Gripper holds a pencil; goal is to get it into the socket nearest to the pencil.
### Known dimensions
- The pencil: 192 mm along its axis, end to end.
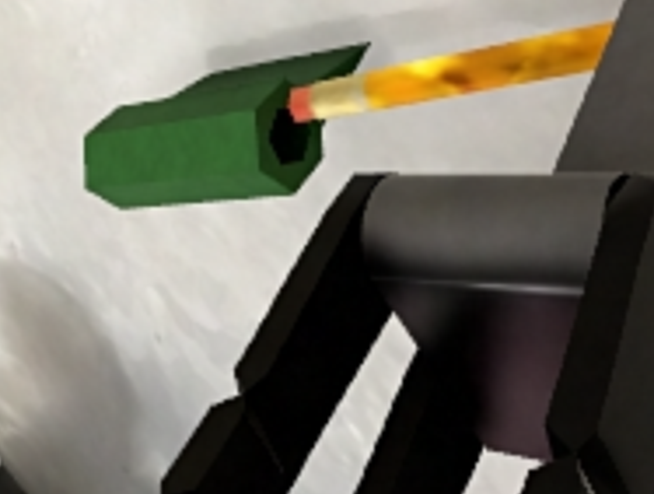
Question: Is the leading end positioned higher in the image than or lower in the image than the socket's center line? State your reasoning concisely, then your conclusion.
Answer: Leading end at [295, 105], socket at [290, 135]
Gap along the axis ≈ 2.1 mm
Pushed straight in, it lands at [287, 107]
Its miss has a component of 28.1 px toward the top of the picture
Scale that way ≈ 5.41 px/mm
Offset = 28.1 / 5.41 = 5.2 mm
=> Higher
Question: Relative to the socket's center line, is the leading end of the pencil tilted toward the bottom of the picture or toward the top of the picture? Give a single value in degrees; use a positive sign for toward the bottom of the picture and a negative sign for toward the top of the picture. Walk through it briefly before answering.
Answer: Leading end at [295, 105]
50 mm back along its center line: [523, 61]
If it were straight, that would be at [512, 73]
The difference has a component of 10.2 px toward the top of the picture
At about 6.19 px/mm, that's 10.2 / 6.19 = 1.6 mm
Its rear end leans asin(1.6 / 50) = 2° that way, so its leading end points toward the bottom of the picture
=> 2
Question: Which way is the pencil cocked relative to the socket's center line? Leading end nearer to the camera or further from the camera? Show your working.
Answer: Leading end at [295, 105]
50 mm back along its center line: [523, 61]
If it were straight, that would be at [512, 73]
The difference has a component of 14.6 px further from the camera
At about 2.96 px/mm, that's 14.6 / 2.96 = 4.9 mm
Its rear end leans asin(4.9 / 50) = 6° that way, so its leading end points nearer to the camera
=> Nearer
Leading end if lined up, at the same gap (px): [298, 134]
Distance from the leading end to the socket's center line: 5.2 mm
